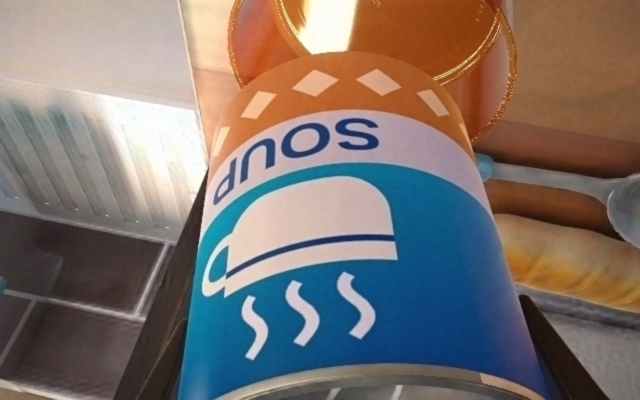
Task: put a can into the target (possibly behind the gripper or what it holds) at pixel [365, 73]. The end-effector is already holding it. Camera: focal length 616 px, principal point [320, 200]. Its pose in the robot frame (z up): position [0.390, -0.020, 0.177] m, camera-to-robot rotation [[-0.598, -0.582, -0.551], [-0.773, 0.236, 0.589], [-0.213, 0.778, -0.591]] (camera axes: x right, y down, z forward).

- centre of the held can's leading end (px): [339, 159]
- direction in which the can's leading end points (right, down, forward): [-0.03, -0.72, 0.70]
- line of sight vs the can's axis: 42°
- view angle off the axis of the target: 42°
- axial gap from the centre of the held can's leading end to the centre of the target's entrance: 34.9 mm
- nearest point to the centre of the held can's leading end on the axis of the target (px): [343, 162]
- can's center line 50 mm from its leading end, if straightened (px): [293, 335]
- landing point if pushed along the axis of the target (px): [362, 71]
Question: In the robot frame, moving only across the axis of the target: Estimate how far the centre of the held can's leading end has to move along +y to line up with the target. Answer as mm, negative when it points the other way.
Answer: -0.3
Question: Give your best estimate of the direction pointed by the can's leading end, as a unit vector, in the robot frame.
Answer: [0.05, 0.27, -0.96]
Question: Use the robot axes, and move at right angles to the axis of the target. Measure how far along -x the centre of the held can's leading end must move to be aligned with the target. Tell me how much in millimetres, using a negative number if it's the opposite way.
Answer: 1.2
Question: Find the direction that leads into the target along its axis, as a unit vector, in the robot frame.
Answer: [0.00, 0.00, -1.00]
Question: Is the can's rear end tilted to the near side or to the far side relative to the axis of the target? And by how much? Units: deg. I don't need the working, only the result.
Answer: near side, 9°
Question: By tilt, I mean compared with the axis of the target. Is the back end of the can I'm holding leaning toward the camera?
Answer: Yes.
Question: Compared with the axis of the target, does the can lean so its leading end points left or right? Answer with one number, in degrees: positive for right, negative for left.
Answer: -13
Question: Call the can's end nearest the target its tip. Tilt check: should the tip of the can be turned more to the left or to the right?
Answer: right
